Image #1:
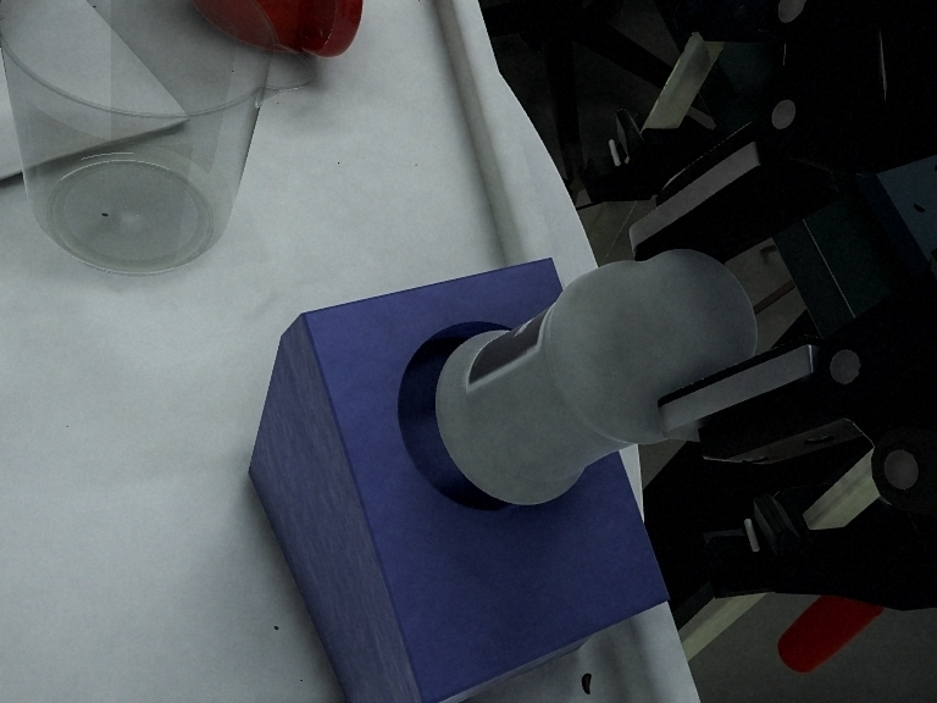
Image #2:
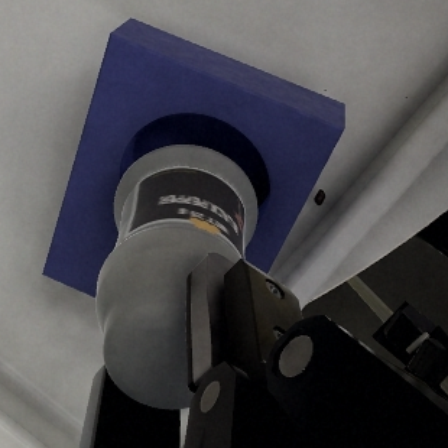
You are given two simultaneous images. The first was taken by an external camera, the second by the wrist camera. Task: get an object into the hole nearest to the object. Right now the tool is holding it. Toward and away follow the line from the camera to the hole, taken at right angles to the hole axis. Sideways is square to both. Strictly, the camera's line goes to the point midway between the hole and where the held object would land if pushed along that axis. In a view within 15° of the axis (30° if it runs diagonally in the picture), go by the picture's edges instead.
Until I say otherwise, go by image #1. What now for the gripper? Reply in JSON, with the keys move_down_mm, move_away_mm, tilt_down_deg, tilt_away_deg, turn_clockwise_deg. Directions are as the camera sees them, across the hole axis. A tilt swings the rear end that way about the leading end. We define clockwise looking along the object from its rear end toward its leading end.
{"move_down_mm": -3.3, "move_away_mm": -0.6, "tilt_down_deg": 3, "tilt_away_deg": -9, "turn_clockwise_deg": 0}
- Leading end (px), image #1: [512, 417]
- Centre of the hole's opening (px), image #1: [488, 413]
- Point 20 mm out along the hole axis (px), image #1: [523, 397]
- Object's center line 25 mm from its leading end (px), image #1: [570, 385]
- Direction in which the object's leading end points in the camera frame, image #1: [-0.50, 0.34, 0.80]
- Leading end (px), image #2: [185, 208]
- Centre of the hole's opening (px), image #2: [192, 185]
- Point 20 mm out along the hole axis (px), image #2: [178, 215]
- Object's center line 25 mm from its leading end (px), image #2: [180, 251]
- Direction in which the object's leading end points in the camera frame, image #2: [0.10, -0.45, 0.89]
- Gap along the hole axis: 10 mm
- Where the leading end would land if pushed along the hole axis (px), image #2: [191, 194]
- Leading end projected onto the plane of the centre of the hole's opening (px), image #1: [495, 424]

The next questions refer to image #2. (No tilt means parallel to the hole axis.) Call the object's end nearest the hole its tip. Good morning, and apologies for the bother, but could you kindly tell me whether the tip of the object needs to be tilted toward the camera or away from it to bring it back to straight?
Toward

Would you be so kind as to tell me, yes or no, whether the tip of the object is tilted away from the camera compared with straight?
Yes

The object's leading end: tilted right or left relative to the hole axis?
Left
